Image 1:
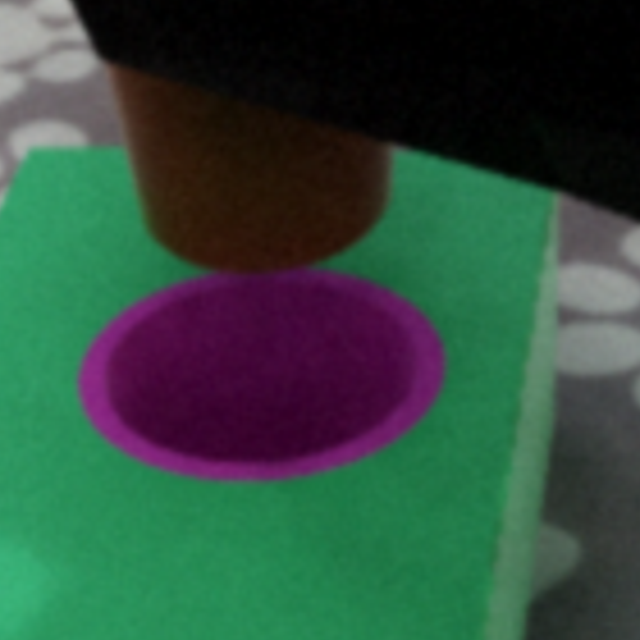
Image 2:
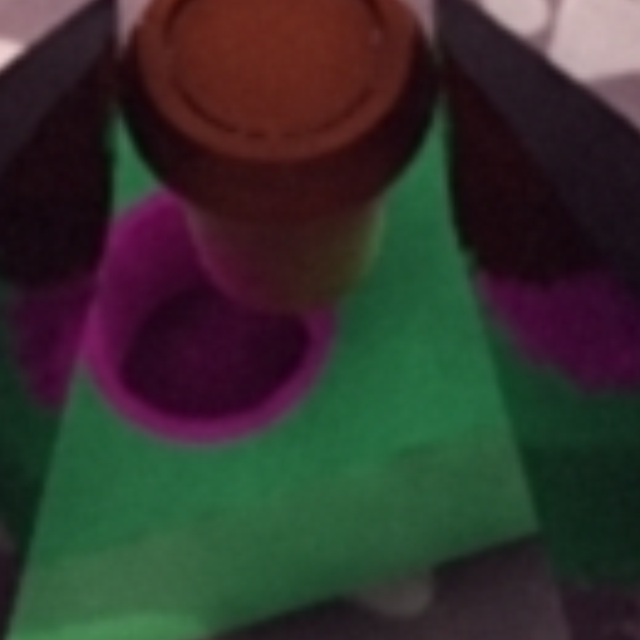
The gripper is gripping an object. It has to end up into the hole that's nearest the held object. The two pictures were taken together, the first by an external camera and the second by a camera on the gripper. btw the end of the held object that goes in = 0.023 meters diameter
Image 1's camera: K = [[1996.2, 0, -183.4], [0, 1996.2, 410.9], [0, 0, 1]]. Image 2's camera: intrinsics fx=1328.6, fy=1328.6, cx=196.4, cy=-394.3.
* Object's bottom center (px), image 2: [287, 230]
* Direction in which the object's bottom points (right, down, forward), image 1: [0.21, 0.80, 0.56]
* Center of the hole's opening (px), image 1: [257, 366]
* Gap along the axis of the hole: 7.9 mm
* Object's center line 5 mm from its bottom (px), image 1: [261, 162]
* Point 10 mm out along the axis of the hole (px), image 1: [249, 263]
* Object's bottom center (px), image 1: [266, 215]
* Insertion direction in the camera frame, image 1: [0.19, 0.79, 0.58]
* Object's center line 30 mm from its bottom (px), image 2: [274, 51]
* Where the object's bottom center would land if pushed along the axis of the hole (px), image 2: [291, 269]
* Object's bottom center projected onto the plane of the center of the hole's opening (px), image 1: [272, 295]
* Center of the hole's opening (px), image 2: [205, 300]
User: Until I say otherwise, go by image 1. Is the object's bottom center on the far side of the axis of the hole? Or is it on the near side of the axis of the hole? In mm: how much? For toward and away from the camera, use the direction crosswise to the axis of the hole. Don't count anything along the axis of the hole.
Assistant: Far side, 9.9 mm
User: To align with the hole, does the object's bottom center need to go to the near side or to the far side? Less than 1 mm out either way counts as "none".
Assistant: Near side
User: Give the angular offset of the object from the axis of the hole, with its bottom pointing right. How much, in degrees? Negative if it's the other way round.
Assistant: 1
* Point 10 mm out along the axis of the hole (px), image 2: [196, 251]
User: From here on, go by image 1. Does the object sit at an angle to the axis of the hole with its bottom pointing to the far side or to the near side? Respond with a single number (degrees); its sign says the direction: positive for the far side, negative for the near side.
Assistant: -2
